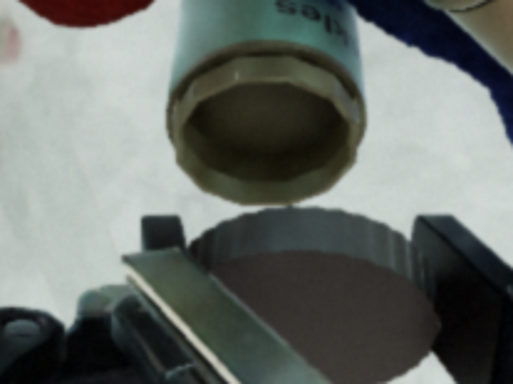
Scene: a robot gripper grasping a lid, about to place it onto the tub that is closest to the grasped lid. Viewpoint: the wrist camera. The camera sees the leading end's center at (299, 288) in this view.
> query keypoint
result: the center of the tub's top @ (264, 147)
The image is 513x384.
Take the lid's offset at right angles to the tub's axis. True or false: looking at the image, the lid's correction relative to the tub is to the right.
False
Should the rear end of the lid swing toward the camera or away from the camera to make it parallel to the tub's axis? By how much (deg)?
0°
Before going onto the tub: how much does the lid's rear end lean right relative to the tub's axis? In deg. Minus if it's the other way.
-1
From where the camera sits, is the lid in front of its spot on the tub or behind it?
in front
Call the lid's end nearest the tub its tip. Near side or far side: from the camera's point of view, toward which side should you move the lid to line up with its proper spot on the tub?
Far side
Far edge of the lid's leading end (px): (298, 355)
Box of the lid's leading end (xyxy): [173, 205, 433, 355]
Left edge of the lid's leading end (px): (173, 285)
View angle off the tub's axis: 45°
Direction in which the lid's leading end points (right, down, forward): [0.14, -0.74, 0.66]
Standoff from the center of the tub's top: 42.1 mm
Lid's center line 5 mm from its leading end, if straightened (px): (300, 309)
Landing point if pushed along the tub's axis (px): (296, 135)
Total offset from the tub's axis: 8.1 mm
